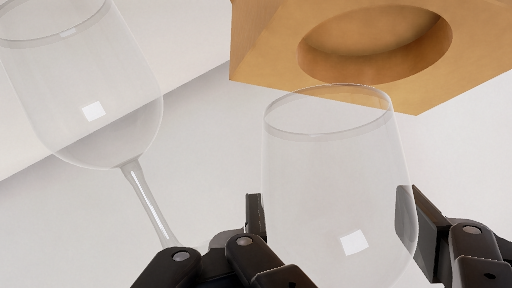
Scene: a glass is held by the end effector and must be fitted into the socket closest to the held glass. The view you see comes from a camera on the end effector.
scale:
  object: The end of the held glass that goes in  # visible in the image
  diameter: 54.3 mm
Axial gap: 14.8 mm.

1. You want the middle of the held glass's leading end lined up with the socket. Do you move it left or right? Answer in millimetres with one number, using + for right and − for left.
18.5
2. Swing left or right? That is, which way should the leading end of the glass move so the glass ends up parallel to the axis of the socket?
right
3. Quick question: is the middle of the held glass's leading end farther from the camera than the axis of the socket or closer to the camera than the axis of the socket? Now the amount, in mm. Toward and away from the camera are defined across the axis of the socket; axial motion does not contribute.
farther, 18.3 mm
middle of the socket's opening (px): (370, 52)
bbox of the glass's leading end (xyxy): [262, 82, 391, 133]
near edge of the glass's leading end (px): (319, 84)
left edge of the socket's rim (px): (296, 60)
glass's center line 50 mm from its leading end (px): (338, 235)
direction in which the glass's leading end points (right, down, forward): [-0.04, -0.95, 0.32]
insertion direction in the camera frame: [0.02, -0.95, 0.32]
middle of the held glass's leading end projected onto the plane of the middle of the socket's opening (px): (324, 79)
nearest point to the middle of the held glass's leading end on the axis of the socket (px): (373, 88)
